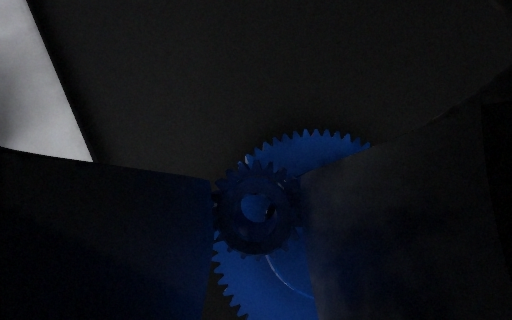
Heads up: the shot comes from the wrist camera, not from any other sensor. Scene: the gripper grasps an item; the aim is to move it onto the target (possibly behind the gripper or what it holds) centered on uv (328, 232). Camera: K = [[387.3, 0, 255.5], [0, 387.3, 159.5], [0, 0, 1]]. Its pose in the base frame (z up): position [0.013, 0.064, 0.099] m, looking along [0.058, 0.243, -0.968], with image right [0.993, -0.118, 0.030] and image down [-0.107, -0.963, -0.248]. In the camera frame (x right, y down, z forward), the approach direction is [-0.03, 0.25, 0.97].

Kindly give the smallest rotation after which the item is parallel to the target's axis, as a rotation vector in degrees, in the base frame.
[-14, 6, 0]
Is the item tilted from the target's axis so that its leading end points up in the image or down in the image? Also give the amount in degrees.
up, 15 deg
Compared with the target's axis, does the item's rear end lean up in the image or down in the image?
down
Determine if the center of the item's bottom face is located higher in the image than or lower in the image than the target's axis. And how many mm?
higher, 6 mm
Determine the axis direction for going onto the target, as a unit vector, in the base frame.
[0.00, 0.00, -1.00]
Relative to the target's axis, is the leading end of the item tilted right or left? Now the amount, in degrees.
right, 4 deg
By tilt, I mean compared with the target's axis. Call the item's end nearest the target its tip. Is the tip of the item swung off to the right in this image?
Yes.
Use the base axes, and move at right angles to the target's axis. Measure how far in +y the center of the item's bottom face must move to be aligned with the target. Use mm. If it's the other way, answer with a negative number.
-9
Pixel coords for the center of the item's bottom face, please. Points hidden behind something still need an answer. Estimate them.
(258, 204)
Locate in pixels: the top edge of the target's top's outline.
(326, 168)
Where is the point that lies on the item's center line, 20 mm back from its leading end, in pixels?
(255, 217)
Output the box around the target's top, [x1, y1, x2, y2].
[263, 168, 393, 301]
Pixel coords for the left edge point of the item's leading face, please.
(213, 204)
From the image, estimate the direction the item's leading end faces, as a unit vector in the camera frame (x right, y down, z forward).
[0.04, 0.00, 1.00]
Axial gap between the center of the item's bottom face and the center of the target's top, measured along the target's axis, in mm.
Can't tell exactly when looking along the axis: about 0 to 9 mm. A look from the side would help.
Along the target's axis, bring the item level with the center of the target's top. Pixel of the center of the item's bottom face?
(257, 207)
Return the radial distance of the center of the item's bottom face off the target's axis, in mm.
19 mm
